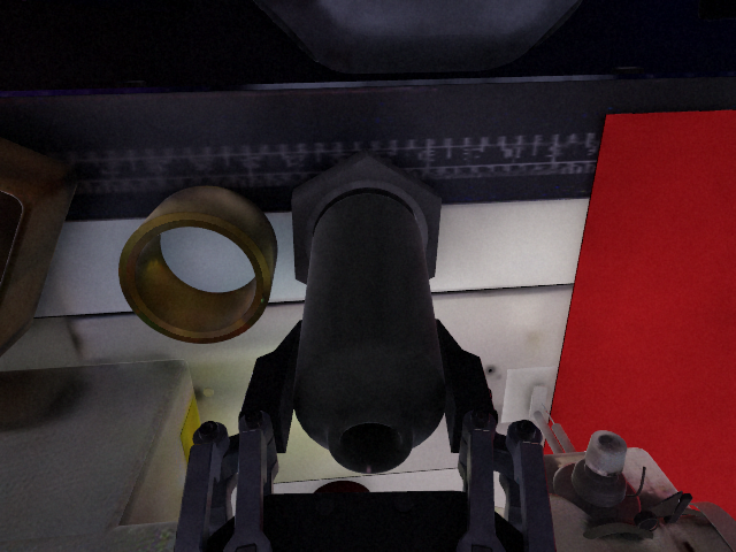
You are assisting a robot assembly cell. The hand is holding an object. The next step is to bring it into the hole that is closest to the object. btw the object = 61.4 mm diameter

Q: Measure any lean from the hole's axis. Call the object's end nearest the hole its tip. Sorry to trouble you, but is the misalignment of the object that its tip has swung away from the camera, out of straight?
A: No
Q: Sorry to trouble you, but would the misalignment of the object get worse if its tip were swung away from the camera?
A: No
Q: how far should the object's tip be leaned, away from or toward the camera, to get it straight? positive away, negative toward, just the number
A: +3°
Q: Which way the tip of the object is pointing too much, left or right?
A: It points too much to the right.
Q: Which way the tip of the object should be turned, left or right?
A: It should be turned to the left.
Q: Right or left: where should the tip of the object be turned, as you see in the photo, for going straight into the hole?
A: left
